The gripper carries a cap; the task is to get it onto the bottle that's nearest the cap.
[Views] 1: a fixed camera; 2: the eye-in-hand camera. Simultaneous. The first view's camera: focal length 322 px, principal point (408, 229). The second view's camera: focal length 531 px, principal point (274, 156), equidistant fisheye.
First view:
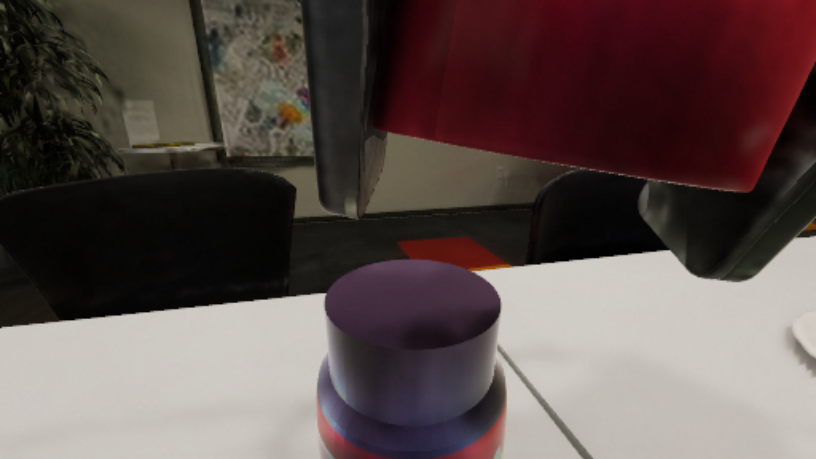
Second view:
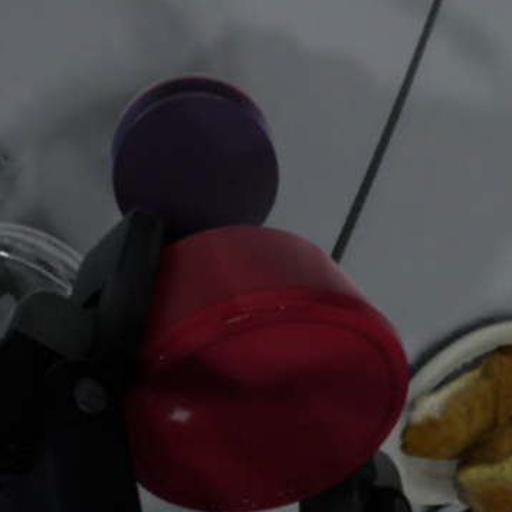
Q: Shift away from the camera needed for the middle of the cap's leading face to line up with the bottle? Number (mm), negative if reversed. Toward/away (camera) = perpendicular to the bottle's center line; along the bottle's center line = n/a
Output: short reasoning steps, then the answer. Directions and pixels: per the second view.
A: The second view: leading end at (233, 337), bottle at (196, 180)
The first view: leading end at (533, 153), bottle at (413, 293)
Let g be the gap along the axis, d the offset away from the second view's camera, and s the offset to the right in the second view
s ≈ 1.0 mm
In the second view it looks 32.7 mm out along the axis: 0.24 g + 0.97 d - 0.02 s = 32.7
In the first view it looks 22.2 mm out along the axis: 0.87 g - 0.33 d + 0.35 s = 22.2
Solving: g = 34.7 mm, d = 25.2 mm
Answer: -25.2
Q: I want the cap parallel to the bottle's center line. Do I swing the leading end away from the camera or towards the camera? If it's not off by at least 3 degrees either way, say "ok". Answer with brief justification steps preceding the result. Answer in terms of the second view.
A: If it were straight, the cap would be seen about 31° from end-on
It's seen about 38° from end-on
Its back end leans 38 - 31 = 7° away from the camera, so its leading end points towards the camera
Answer: Away
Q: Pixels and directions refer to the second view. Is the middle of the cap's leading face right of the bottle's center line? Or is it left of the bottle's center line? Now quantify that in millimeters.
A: Right, 1.0 mm
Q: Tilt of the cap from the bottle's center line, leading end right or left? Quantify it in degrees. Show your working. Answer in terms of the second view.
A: Leading end at (233, 337)
20 mm back along its center line: (260, 400)
If it were straight, that would be at (246, 394)
The difference has a component of 11.8 px right
At about 5.81 px/mm, that's 11.8 / 5.81 = 2.0 mm
Its back end leans asin(2.0 / 20) = 6° that way, so its leading end points left
Answer: Left, 6 degrees
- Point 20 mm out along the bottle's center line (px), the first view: (414, 213)
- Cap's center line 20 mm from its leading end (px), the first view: (572, 10)
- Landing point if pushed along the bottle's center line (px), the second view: (218, 271)
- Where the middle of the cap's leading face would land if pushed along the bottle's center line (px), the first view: (510, 337)
